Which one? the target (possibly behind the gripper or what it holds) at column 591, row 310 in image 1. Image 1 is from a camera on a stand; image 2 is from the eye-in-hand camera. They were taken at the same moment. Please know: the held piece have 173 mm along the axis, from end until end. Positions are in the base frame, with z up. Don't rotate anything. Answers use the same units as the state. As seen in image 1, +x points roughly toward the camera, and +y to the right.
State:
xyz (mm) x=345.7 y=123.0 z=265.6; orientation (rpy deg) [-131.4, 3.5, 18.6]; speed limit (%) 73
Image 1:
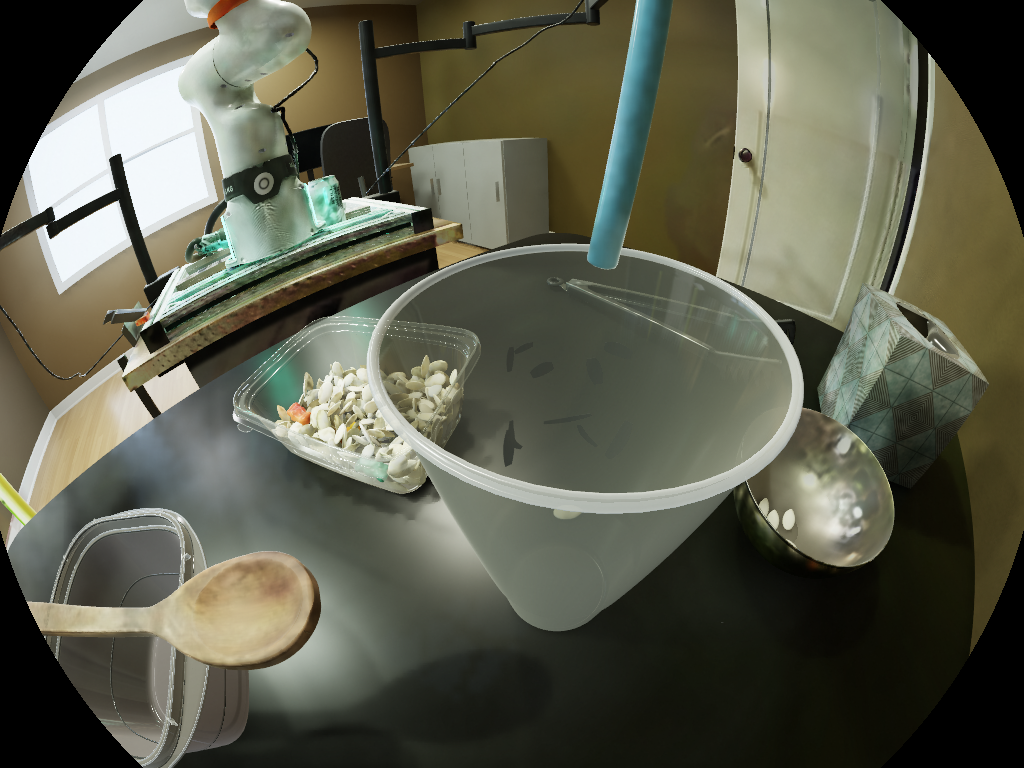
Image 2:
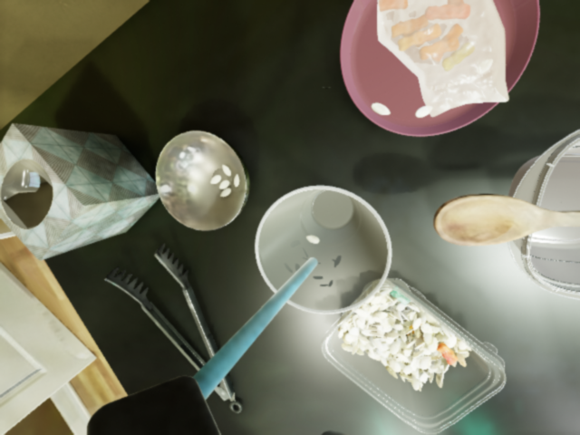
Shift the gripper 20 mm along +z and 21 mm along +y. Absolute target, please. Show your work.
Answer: Now at x=345.7 y=123.0 z=265.6
Move by x=0.0 y=21.0 z=20.0
x: 345.7 + 0.0 = 345.7
y: 123.0 + 21.0 = 144.0
z: 265.6 + 20.0 = 285.6
Answer: x=345.7 y=144.0 z=285.6
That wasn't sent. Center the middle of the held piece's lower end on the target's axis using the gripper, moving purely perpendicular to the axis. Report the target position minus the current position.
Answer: x=3.4 y=-1.9 z=0.0
